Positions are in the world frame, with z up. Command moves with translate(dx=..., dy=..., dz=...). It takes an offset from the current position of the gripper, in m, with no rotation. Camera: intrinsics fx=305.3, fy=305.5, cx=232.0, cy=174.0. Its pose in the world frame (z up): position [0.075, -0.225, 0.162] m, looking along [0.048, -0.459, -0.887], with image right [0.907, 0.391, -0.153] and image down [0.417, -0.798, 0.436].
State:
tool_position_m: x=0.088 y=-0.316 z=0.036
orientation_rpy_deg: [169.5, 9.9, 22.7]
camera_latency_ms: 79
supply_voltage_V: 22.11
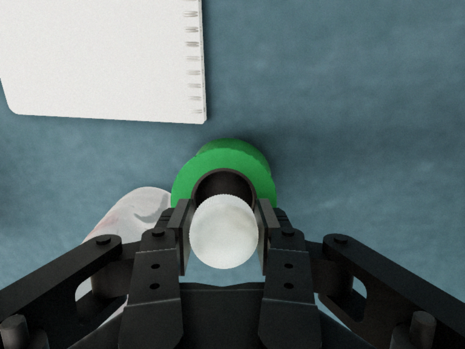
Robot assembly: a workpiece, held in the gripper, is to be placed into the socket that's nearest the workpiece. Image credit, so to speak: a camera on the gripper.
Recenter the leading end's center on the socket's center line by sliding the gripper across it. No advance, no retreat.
translate(dx=-0.004, dy=0.008, dz=-0.003)
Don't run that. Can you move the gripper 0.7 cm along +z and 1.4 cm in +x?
translate(dx=0.014, dy=0.000, dz=0.007)
